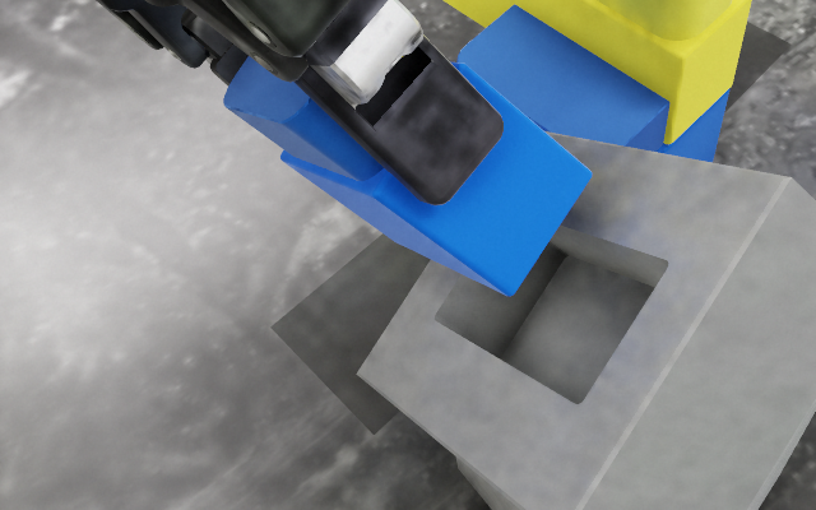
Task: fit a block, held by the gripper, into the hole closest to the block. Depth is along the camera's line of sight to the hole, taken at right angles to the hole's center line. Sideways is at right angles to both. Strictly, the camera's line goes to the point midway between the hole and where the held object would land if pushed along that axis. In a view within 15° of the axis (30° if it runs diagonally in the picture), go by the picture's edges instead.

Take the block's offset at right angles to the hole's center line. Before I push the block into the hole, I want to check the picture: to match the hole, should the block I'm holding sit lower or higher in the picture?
lower
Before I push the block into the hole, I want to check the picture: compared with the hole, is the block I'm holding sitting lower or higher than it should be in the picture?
higher
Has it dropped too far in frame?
No
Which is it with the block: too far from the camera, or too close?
Too far from the camera, 26 mm.
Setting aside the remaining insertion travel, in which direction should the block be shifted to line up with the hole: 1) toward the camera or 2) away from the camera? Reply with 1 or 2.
1
